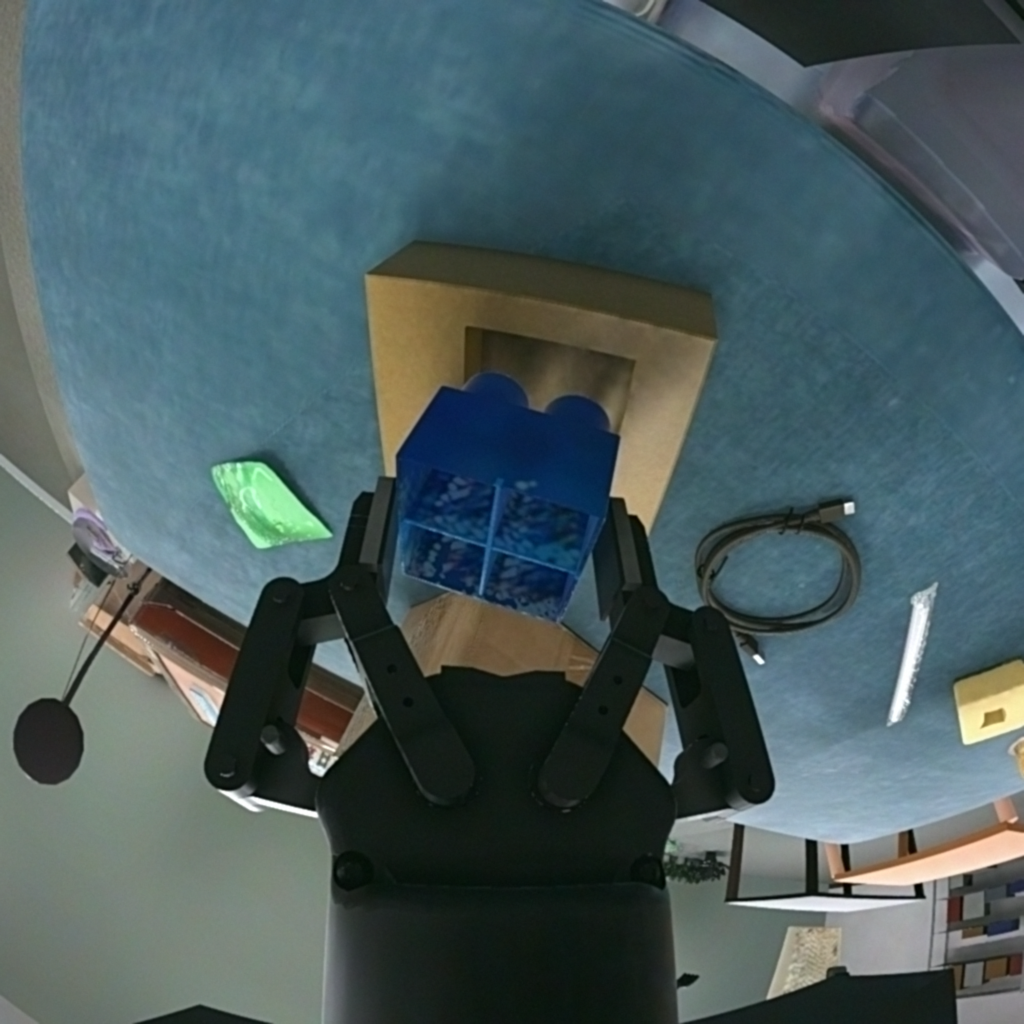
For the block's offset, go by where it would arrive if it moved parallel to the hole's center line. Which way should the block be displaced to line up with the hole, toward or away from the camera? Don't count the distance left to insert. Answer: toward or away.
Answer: toward
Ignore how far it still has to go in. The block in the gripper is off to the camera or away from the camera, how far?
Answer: Away from the camera, 6.7 mm.
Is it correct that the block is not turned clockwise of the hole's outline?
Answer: No
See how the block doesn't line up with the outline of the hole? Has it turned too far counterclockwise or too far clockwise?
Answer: clockwise
